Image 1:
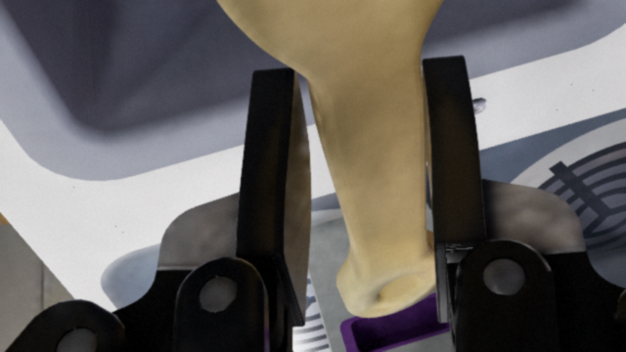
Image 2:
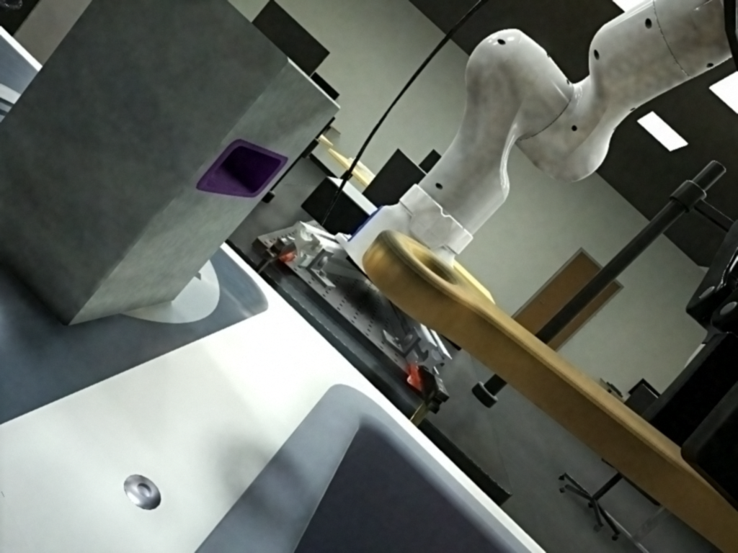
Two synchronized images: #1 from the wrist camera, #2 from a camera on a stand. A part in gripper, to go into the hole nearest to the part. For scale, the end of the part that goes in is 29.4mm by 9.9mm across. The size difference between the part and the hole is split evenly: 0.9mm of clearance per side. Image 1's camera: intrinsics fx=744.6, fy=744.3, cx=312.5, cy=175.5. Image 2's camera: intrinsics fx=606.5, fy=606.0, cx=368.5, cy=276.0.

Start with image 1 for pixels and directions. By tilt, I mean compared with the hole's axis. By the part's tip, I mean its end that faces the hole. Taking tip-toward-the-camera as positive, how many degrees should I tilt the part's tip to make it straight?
5 degrees
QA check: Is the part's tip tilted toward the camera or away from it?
The tip is tilted 5° away from the camera.
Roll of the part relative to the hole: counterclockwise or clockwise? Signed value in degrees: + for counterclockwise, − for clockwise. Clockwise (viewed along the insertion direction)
6
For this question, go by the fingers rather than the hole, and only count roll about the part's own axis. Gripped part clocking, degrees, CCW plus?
+21°
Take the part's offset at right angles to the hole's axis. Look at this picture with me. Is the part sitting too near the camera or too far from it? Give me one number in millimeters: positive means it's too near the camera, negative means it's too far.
+8.4 mm
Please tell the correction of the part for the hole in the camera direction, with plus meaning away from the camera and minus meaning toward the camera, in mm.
+8.4 mm
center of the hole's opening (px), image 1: (401, 323)
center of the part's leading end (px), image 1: (396, 296)
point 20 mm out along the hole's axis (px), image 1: (397, 292)
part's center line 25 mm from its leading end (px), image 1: (390, 255)
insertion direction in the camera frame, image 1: [0.15, 0.61, 0.78]
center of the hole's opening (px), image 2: (247, 172)
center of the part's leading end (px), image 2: (372, 242)
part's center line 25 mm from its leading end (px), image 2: (456, 310)
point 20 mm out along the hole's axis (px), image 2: (307, 230)
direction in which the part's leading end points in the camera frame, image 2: [-0.77, -0.63, 0.06]
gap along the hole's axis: 32.7 mm
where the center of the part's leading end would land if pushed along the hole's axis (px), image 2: (272, 147)
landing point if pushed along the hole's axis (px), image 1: (403, 348)
